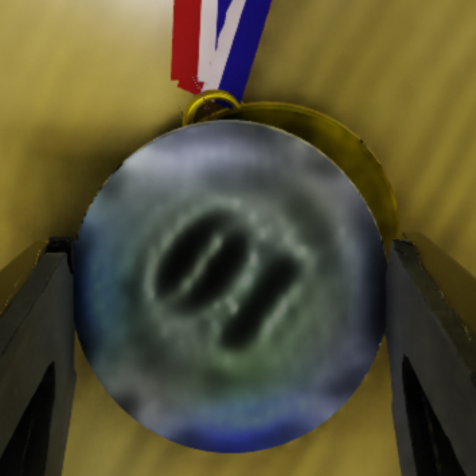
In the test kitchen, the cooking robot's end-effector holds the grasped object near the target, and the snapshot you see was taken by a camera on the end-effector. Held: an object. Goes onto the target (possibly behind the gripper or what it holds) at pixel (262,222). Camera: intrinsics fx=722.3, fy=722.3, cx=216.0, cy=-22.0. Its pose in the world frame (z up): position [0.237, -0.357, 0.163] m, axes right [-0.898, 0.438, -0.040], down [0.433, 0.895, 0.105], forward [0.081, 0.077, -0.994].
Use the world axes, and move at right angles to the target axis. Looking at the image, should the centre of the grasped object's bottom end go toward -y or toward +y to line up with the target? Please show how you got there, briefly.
Move to the right ≈ 4.6 mm, along [-0.90, 0.43, 0.00]
Move further from the camera ≈ -3.3 mm, along [0.43, 0.90, 0.00]
y: 4.6 × 0.43 + -3.3 × 0.9 = -1.0 mm
Answer: -y
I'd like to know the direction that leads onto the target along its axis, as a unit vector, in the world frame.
[0.00, 0.00, -1.00]
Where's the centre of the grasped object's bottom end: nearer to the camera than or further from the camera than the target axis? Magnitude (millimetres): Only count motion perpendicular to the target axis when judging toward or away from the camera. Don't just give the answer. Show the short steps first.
Leading end at (228, 276), target at (262, 222)
Gap along the axis ≈ 8.7 mm
Pushed straight on, it lands at (230, 245)
Its miss has a component of 22.8 px further from the camera
Scale that way ≈ 6.81 px/mm
Offset = 22.8 / 6.81 = 3.3 mm
Answer: further, 3.3 mm
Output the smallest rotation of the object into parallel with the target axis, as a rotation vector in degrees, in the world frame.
[-10, 5, 0]
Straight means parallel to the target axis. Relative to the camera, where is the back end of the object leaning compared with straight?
Toward the camera
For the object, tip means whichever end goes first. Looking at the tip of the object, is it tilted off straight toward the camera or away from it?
Away
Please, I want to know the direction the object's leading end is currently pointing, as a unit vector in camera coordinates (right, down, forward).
[0.03, 0.10, 0.99]
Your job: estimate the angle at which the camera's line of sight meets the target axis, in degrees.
25°
